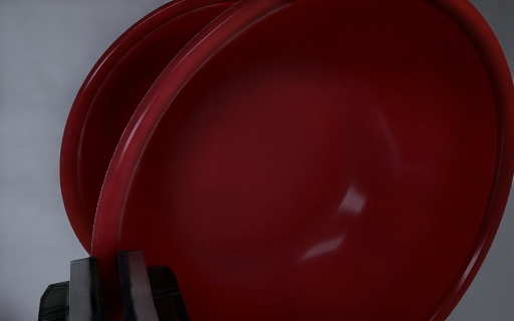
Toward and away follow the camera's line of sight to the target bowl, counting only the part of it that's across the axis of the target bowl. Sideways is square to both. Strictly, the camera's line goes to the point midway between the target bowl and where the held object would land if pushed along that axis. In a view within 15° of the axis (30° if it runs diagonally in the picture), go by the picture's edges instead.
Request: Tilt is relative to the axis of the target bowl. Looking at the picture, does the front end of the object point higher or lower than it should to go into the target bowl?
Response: lower
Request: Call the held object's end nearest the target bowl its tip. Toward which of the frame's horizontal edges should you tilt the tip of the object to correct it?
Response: Toward the top edge
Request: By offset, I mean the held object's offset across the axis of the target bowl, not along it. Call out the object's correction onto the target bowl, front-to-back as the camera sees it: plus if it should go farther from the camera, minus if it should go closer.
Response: +10.8 mm
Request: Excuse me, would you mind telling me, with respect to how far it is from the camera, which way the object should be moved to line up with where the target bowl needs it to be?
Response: Farther from the camera
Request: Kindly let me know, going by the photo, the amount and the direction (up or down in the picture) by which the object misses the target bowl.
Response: Up, 6.0 mm
